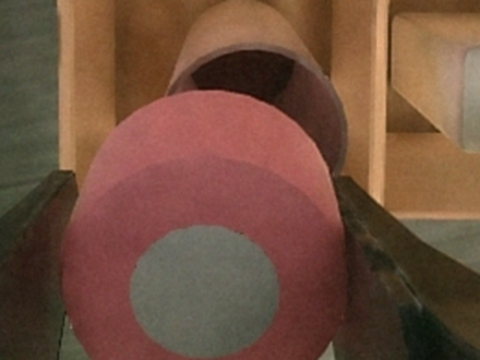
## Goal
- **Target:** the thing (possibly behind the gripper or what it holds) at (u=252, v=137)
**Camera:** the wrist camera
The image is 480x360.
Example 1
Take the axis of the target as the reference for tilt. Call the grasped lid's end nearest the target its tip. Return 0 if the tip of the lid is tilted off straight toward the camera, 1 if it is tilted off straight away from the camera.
0

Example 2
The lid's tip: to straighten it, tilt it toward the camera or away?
Away, by 9°.

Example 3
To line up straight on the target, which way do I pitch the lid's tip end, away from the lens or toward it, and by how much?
Away from the lens, 9°

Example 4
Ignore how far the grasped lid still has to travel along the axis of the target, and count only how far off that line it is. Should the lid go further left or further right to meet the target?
right

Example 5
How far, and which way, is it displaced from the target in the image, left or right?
8.8 mm left

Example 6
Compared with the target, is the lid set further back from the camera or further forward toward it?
Further back
